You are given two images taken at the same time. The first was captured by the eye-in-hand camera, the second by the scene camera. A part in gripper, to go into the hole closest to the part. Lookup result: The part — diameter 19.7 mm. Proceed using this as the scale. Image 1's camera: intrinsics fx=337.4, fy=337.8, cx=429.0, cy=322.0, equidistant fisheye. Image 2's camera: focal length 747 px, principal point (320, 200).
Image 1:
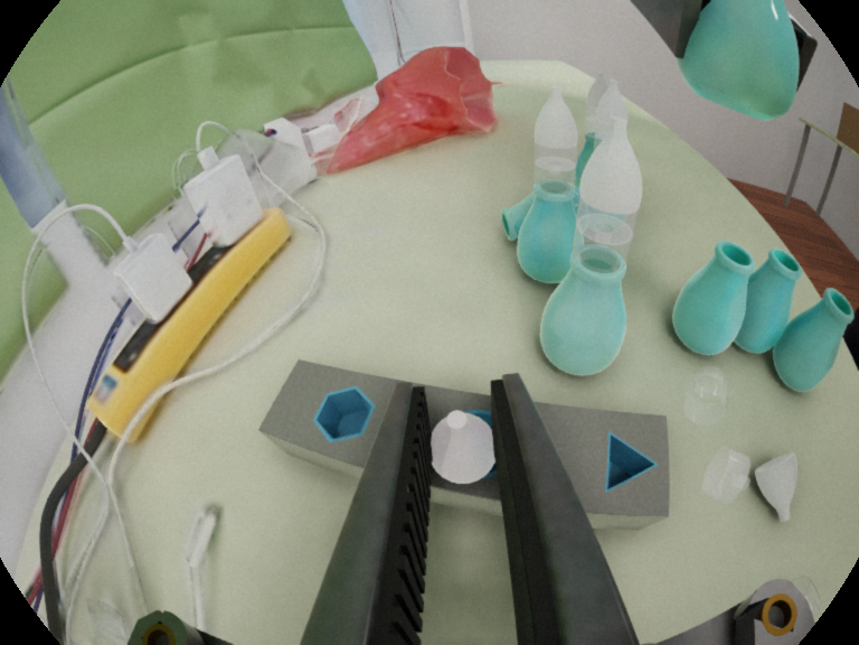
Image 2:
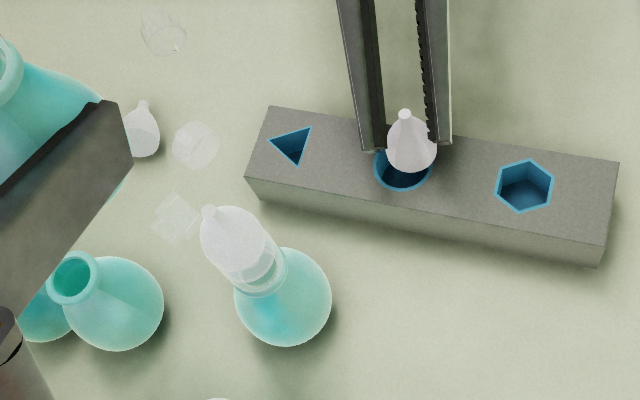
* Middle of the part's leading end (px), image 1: (463, 452)
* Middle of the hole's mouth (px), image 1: (476, 443)
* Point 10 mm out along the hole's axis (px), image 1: (475, 429)
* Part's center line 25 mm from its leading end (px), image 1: (457, 420)
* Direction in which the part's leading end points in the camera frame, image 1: [0.15, 0.63, 0.76]
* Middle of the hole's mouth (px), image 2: (402, 163)
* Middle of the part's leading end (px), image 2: (411, 151)
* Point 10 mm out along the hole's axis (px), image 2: (399, 152)
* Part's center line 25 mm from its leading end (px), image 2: (404, 115)
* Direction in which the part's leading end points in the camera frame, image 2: [0.21, 0.46, 0.86]
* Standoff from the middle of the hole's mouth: 3 mm
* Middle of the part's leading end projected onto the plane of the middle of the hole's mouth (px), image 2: (412, 154)
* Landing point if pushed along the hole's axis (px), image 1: (464, 455)
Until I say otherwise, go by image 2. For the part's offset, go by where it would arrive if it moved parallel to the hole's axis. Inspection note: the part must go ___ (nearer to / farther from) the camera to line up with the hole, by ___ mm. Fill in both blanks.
Nearer to, 3 mm
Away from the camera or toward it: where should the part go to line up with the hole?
Toward it
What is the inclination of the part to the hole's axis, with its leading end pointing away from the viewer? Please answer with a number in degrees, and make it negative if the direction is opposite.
-3.9
